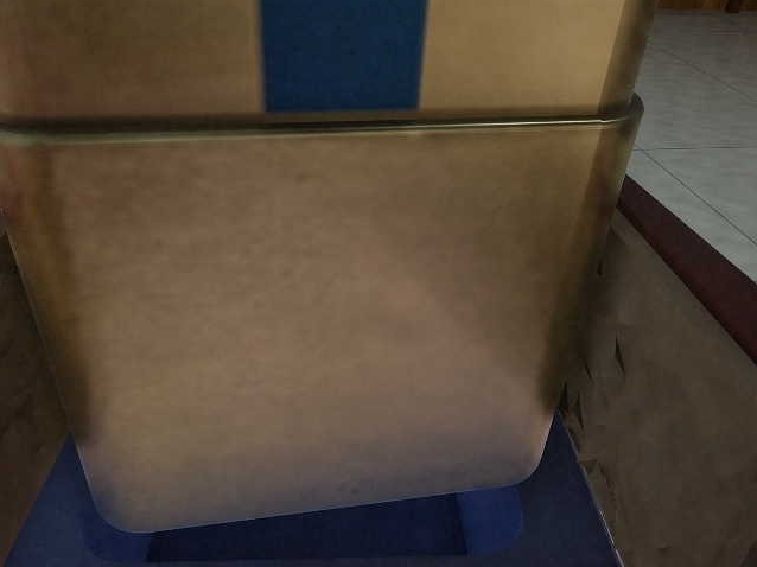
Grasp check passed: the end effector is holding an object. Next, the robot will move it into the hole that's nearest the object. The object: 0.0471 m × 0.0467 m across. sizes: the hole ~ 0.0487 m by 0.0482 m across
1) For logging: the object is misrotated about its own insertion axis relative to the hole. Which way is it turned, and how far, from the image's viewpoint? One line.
counterclockwise 7 degrees

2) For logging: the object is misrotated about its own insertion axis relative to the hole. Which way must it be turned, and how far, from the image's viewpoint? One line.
clockwise 7 degrees

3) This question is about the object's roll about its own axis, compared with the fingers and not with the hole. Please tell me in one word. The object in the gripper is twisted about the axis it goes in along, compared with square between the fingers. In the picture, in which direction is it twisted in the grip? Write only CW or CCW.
CCW

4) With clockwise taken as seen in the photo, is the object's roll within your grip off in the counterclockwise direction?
Yes
